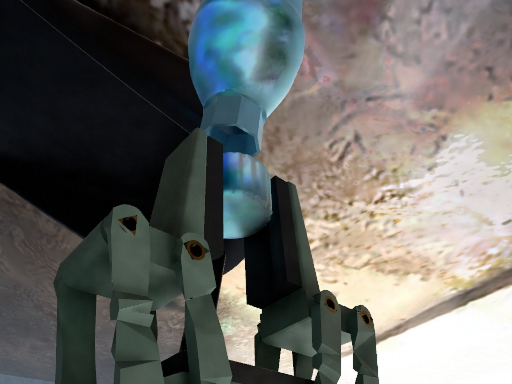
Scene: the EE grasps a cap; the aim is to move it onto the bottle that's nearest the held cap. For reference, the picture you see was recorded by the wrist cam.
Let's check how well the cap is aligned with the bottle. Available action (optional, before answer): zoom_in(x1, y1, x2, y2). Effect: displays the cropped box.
zoom_in(120, 90, 300, 270)
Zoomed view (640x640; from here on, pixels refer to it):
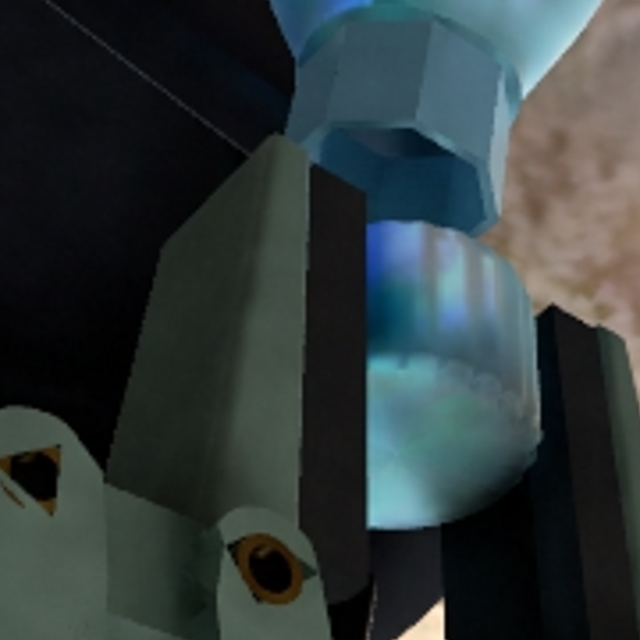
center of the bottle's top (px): [389, 194]
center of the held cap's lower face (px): [395, 316]
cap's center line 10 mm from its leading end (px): [396, 383]
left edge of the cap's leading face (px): [257, 305]
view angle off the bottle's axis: 50°
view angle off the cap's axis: 48°
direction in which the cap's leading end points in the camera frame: [-0.04, -0.76, 0.64]
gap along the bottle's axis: 13.0 mm
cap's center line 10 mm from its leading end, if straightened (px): [384, 388]

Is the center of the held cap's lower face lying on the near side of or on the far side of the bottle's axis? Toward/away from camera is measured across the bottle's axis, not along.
far side

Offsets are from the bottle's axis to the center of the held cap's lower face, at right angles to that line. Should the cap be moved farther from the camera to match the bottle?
No

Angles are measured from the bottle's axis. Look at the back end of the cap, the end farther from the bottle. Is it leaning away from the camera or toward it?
Toward it

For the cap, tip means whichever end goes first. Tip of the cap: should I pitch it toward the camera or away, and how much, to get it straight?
Toward, 7°

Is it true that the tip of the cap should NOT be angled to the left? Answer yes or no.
yes

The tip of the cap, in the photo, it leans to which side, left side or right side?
left
